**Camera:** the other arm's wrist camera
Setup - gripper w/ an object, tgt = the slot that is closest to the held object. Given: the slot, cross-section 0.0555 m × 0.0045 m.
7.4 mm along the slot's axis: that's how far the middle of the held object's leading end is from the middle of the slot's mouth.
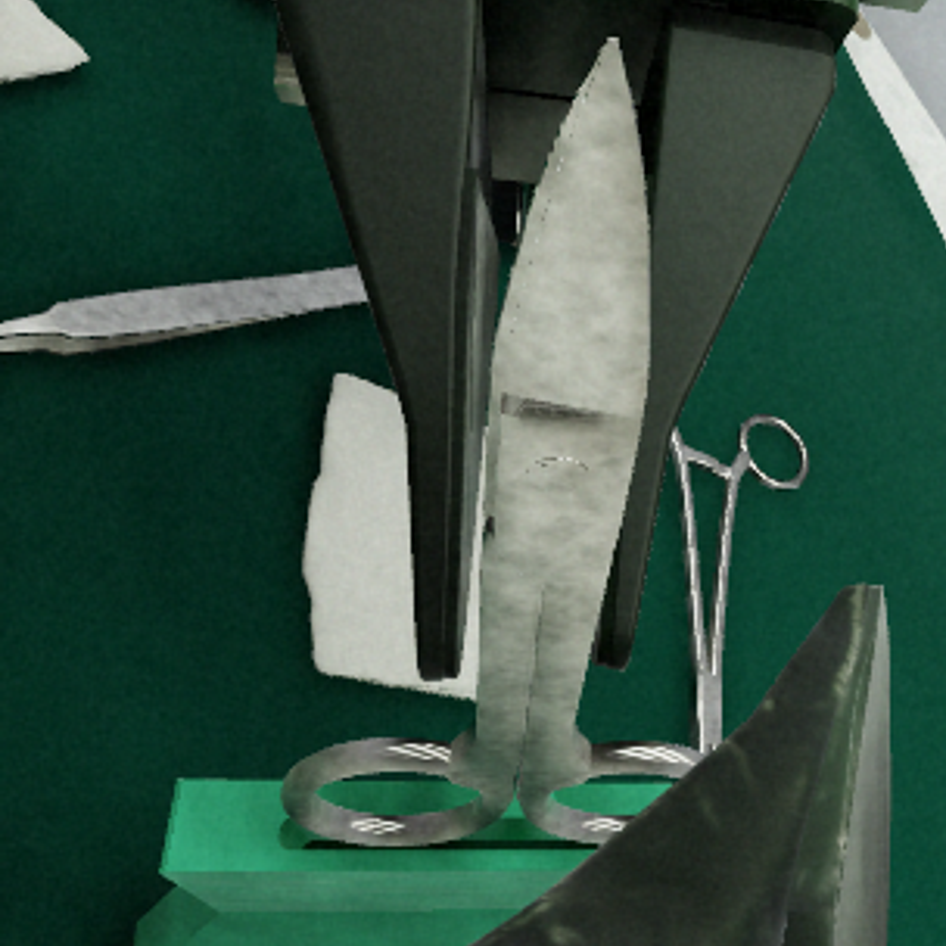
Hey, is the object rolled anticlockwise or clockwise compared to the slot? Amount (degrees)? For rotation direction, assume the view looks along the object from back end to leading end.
1° anticlockwise
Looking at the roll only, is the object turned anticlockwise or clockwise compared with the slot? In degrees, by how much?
1° anticlockwise
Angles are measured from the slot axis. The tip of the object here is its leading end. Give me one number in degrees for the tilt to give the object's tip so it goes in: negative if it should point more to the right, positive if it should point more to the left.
-3°
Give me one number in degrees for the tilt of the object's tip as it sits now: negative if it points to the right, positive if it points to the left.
+3°
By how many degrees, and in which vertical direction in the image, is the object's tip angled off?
11° down
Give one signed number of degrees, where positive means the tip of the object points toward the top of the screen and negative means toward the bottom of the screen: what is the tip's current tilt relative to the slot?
-11
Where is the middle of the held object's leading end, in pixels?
(509, 835)
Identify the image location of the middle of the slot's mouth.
(494, 833)
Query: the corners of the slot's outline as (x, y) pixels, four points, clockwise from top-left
(281, 816), (697, 817), (696, 849), (276, 850)
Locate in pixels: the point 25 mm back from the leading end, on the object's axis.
(519, 761)
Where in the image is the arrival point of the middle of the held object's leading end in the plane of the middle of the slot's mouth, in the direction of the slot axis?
(511, 844)
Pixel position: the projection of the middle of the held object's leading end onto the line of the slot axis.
(492, 823)
